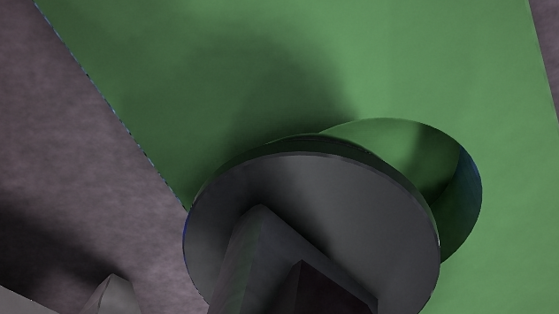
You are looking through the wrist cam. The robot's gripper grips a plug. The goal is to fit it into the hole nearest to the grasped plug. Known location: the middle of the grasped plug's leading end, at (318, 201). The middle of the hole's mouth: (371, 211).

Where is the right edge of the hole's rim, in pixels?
(482, 191)

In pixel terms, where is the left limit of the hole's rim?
(261, 232)

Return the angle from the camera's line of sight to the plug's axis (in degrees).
37°

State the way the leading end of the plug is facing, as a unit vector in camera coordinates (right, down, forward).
[0.09, -0.52, 0.85]

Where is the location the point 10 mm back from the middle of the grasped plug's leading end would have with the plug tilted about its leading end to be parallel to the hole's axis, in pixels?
(325, 255)

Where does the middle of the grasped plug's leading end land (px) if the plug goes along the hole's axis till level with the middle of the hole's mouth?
(315, 181)

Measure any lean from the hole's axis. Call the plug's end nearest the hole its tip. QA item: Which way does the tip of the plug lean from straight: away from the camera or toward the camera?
The tip leans 6° away from the camera.

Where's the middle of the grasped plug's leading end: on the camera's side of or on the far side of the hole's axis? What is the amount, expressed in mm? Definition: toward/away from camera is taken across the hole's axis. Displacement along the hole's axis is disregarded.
camera's side, 7 mm

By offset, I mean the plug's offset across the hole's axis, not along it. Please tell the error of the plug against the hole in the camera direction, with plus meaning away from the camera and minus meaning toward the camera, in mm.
-7 mm

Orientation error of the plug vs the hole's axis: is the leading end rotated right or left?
right

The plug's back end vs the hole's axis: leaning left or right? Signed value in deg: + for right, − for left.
-9
